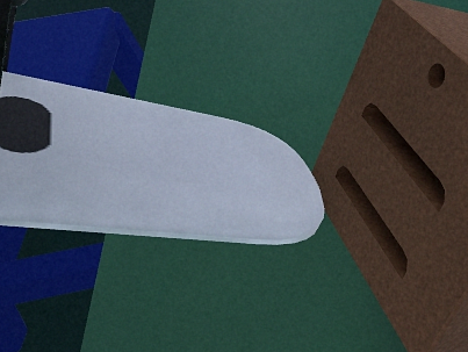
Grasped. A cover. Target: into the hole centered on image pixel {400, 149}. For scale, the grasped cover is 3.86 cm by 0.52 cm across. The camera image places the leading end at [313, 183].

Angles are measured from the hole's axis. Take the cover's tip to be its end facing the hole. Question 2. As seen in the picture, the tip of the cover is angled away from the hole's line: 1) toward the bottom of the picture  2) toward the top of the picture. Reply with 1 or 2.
1
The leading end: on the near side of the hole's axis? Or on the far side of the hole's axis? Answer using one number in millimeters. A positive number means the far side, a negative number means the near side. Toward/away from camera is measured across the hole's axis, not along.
4.0
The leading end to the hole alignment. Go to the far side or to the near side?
near side
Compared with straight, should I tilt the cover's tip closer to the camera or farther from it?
Closer to the camera.
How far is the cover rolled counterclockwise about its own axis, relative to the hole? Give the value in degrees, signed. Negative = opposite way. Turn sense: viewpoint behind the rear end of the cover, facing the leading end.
2
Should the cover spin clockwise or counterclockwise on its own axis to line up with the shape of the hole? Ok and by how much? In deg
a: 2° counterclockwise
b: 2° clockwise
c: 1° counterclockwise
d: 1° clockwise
b
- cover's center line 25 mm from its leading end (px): [209, 167]
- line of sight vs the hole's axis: 51°
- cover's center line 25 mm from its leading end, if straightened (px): [205, 183]
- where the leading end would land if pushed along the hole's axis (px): [390, 182]
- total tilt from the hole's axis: 8°
